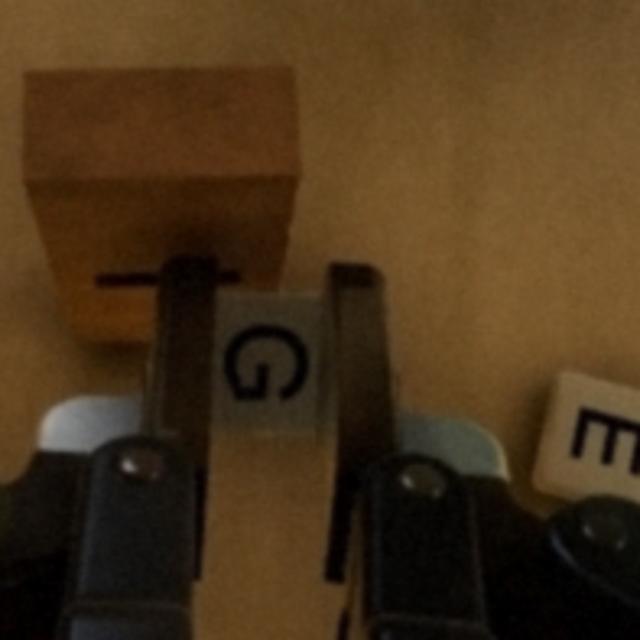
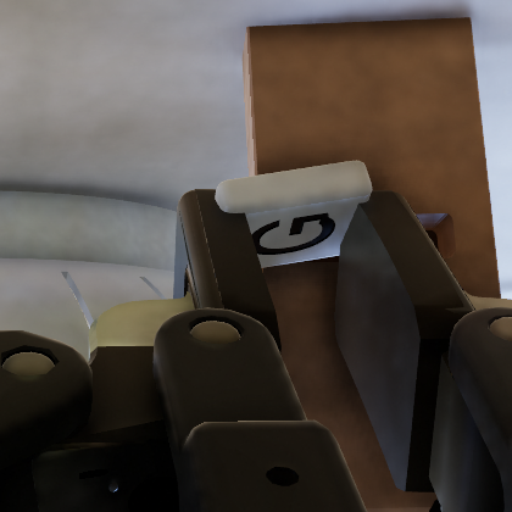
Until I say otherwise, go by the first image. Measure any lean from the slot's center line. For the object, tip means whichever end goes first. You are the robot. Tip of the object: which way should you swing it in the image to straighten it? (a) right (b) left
b

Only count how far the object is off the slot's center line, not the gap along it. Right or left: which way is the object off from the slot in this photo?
It's off to the right.

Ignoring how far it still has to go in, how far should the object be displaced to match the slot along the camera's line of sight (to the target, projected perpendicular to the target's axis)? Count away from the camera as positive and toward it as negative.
+1.8 mm

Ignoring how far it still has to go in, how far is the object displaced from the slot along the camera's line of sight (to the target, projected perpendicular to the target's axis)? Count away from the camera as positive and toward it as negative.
-1.8 mm

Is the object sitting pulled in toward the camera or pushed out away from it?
Pulled in toward the camera, 1.8 mm.

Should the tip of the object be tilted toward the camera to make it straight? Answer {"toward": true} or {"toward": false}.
{"toward": false}
